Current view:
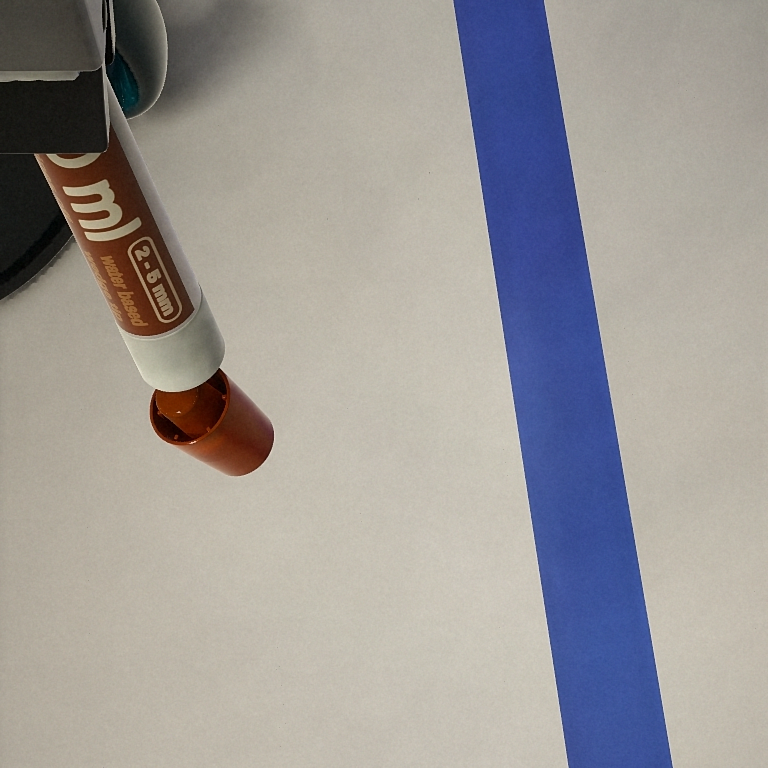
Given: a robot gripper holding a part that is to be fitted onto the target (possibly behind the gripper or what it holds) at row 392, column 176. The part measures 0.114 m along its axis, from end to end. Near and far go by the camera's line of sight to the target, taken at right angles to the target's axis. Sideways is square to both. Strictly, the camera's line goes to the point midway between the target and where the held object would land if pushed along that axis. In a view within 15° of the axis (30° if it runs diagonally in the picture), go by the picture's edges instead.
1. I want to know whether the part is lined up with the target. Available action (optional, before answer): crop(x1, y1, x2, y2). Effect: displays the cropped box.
crop(50, 230, 270, 450)
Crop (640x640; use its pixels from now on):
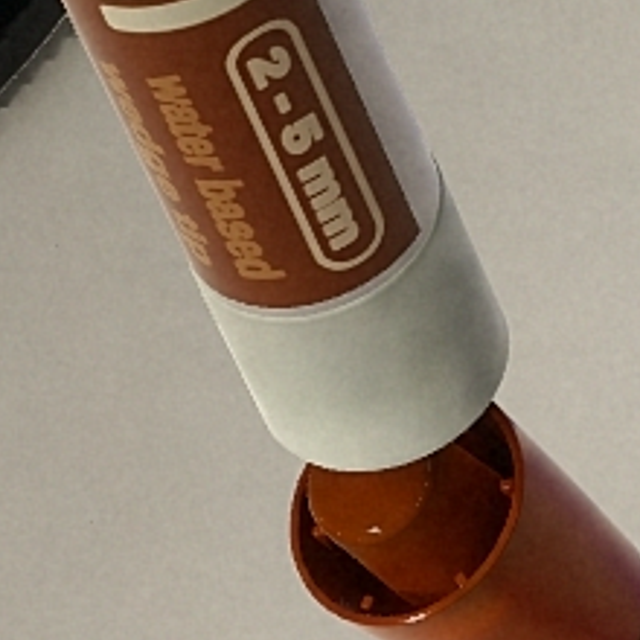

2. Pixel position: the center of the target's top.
(367, 472)

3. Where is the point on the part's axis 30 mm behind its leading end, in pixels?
(251, 80)

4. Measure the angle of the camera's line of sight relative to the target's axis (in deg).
37.0 deg

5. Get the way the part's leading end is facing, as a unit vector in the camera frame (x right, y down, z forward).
[0.23, 0.61, 0.76]

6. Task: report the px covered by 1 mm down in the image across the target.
14.8

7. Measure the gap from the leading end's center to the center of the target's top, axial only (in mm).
4 mm

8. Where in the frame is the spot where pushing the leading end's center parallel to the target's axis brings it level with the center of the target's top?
(416, 394)

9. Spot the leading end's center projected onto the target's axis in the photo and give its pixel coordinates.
(336, 449)

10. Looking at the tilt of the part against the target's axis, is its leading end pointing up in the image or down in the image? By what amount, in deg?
Down, 18.2 deg

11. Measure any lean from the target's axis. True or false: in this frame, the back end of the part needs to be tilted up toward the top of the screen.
False

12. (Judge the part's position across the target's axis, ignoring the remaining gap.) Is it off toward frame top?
Yes
